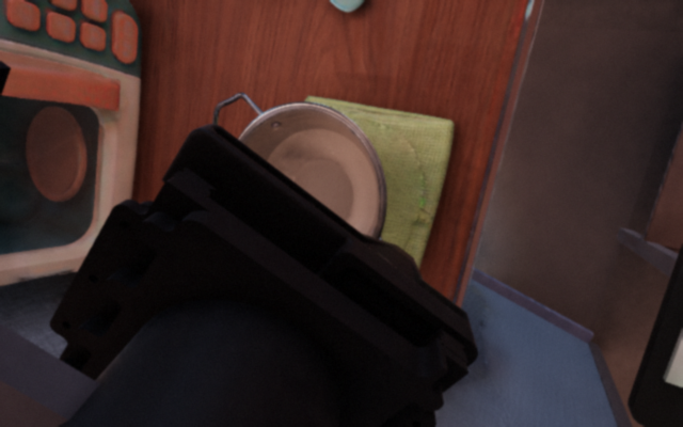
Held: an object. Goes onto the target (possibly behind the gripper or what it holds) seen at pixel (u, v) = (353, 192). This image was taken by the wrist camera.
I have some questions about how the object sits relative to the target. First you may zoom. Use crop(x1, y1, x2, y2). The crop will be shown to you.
crop(210, 10, 580, 380)
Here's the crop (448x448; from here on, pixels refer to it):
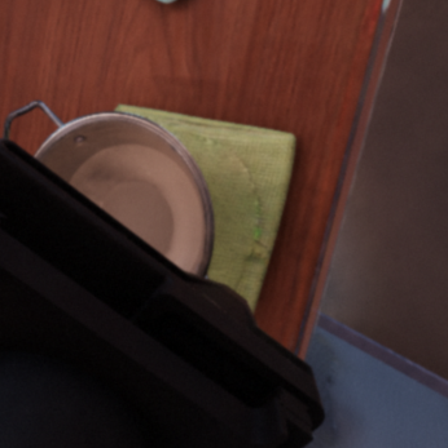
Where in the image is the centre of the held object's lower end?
(135, 223)
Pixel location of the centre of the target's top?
(173, 221)
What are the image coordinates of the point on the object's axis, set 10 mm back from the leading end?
(126, 224)
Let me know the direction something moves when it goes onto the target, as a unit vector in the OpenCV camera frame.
[0.43, -0.09, 0.90]
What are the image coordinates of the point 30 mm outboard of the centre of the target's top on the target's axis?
(148, 223)
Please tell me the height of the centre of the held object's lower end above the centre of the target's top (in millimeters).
30.0 mm
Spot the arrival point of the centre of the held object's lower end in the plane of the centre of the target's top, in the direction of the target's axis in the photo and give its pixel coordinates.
(161, 221)
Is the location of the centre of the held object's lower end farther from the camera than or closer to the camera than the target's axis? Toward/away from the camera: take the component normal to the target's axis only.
Farther
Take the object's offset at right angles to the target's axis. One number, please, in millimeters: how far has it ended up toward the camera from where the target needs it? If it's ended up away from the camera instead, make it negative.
-6.8 mm
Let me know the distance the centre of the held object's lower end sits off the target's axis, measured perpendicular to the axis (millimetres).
6.8 mm
